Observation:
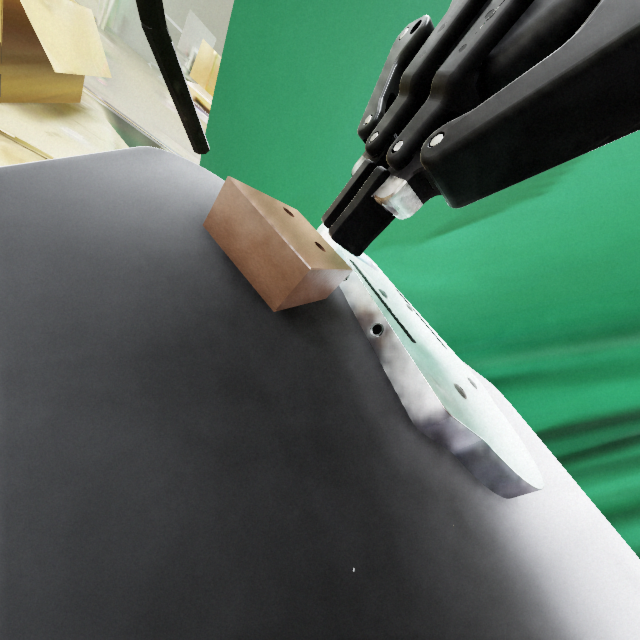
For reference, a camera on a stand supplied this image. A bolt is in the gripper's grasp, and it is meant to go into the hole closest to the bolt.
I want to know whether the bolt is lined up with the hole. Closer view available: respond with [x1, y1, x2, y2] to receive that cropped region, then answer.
[280, 200, 380, 300]
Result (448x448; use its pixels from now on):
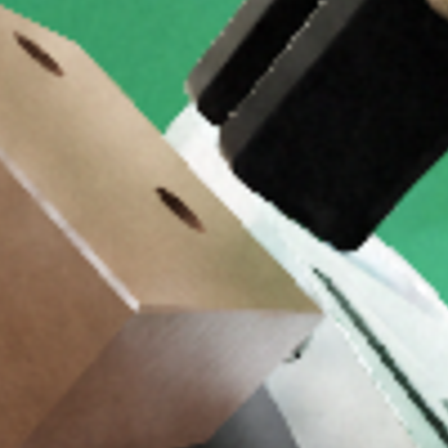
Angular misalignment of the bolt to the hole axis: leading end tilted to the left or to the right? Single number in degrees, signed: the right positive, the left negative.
0
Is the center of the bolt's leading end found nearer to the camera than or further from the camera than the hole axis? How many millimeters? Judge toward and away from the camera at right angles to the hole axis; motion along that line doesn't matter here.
Can't tell exactly from this view: probably between 8 mm nearer and 4 mm further. A closer look or another angle would help.
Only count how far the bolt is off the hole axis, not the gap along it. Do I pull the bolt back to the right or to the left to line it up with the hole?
left
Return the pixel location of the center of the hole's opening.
[180, 209]
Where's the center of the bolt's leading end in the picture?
[273, 201]
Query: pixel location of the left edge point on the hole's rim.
[155, 186]
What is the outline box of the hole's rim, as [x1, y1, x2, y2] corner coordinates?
[154, 185, 204, 232]
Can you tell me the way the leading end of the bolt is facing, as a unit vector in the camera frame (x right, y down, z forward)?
[-0.64, 0.63, 0.44]
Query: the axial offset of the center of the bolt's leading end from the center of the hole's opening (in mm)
9 mm
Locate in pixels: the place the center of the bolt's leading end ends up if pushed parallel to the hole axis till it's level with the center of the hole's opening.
[226, 255]
